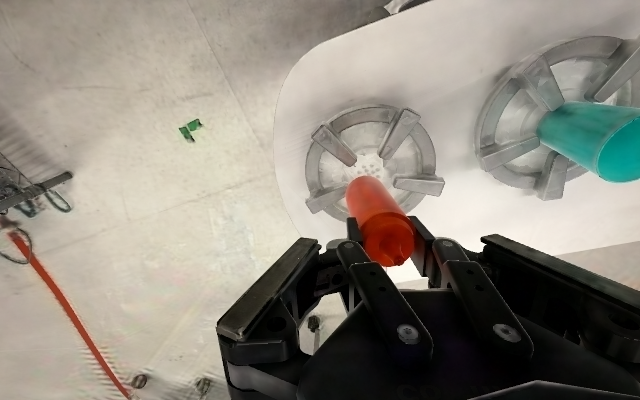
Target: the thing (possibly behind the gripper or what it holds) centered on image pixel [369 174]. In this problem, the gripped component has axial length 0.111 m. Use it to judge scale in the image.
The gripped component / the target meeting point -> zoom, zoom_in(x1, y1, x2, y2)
zoom_in(260, 60, 530, 330)
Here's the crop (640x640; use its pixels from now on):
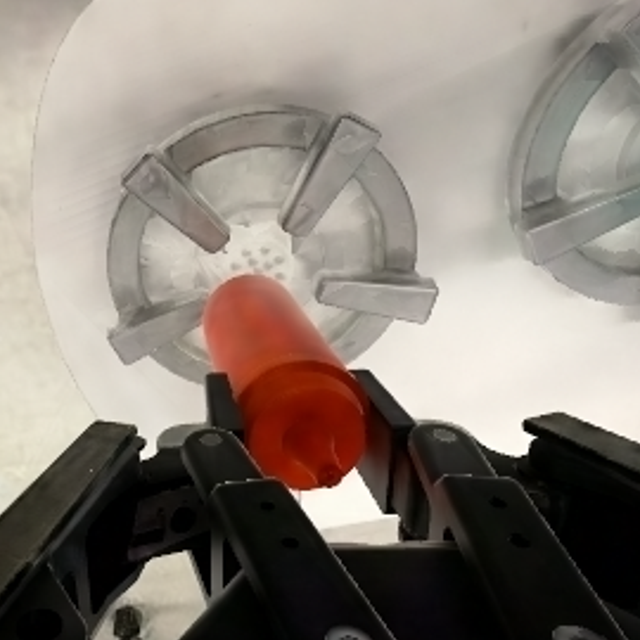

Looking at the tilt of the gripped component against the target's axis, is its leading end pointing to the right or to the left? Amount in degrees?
left, 5°

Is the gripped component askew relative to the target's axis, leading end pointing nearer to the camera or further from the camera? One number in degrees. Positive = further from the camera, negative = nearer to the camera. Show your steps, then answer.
If it were straight, the gripped component would be seen about 30° from end-on
It's seen about 18° from end-on
Its back end leans 30 - 18 = 12° nearer to the camera, so its leading end points further from the camera
=> 12
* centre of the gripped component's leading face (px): (249, 319)
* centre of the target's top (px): (259, 271)
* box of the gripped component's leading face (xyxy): [202, 273, 296, 363]
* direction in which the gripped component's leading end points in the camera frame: [0.02, -0.30, 0.95]
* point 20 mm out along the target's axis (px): (265, 292)
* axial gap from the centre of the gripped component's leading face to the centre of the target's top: 36.7 mm
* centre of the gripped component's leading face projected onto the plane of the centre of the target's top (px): (240, 278)
